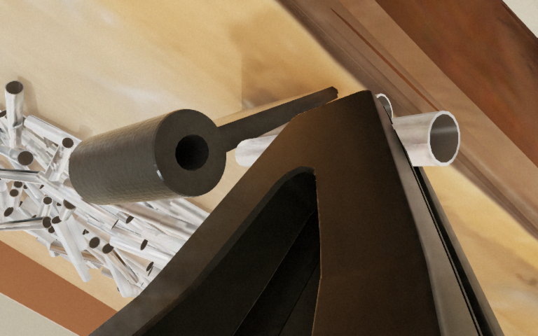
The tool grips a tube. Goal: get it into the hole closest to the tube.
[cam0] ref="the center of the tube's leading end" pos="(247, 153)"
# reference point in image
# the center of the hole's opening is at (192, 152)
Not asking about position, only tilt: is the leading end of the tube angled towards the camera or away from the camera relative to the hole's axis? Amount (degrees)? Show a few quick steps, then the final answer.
If it were straight, the tube would be seen about 43° from end-on
It's seen about 39° from end-on
Its rear end leans 43 - 39 = 4° towards the camera, so its leading end points away from the camera
=> Away, 4°
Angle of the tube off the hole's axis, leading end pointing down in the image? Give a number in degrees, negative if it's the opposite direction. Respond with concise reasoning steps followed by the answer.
Leading end at (247, 153)
30 mm back along its center line: (380, 142)
If it were straight, that would be at (387, 129)
The difference has a component of 11.9 px down in the image
At about 7.01 px/mm, that's 11.9 / 7.01 = 1.7 mm
Its rear end leans asin(1.7 / 30) = 3° that way, so its leading end points up in the image
=> -3
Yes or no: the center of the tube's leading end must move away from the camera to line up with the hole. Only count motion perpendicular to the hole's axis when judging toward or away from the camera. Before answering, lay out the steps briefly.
Leading end at (247, 153), hole at (192, 152)
Gap along the axis ≈ 12.8 mm
Pushed straight in, it lands at (205, 160)
Its miss has a component of 11.0 px away from the camera
Scale that way ≈ 3.95 px/mm
Offset = 11.0 / 3.95 = 2.8 mm
=> No
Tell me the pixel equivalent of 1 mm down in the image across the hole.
5.0
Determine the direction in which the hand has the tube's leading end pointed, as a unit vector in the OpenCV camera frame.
[-0.66, 0.03, 0.75]
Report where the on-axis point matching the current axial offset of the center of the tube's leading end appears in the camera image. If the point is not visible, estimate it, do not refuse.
(234, 144)
